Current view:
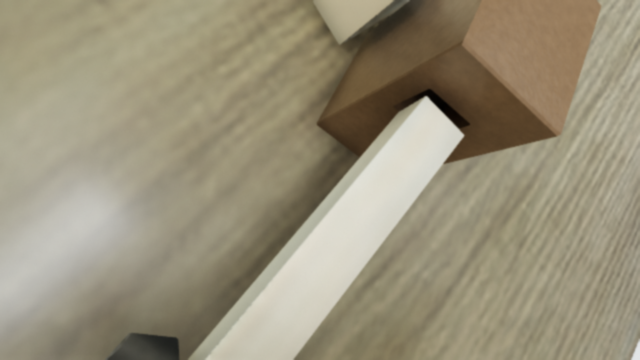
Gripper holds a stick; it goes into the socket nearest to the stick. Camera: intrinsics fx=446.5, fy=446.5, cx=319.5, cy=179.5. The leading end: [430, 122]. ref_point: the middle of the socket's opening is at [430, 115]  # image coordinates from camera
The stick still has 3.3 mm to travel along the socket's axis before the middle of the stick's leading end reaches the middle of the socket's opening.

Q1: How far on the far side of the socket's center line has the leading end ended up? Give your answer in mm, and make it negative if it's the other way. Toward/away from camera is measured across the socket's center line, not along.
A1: -2.4

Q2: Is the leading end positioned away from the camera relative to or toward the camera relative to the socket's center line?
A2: Toward

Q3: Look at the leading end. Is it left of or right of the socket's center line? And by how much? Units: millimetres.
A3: 0.6 mm right

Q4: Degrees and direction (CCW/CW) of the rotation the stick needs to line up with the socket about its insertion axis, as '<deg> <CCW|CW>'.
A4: 7 CW

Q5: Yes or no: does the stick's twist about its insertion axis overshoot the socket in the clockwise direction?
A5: No

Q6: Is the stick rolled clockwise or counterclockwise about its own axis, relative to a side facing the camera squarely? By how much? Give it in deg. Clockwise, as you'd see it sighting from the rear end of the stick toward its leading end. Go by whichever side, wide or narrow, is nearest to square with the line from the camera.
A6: 15° clockwise

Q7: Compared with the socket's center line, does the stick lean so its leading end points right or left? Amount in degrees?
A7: 12° right

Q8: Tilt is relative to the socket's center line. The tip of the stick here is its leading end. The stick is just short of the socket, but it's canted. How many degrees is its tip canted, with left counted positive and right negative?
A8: -12°

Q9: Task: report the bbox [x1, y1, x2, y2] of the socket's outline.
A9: [392, 88, 471, 137]

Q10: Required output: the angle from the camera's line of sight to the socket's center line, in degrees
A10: 56

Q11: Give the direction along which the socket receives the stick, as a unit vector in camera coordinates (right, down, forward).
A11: [0.44, -0.82, 0.36]

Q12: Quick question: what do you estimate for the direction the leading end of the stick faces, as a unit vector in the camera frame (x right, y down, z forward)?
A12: [0.62, -0.72, 0.31]

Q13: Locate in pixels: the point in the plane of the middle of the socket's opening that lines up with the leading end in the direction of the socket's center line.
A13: [436, 109]

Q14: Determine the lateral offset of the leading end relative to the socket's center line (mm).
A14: 2.4
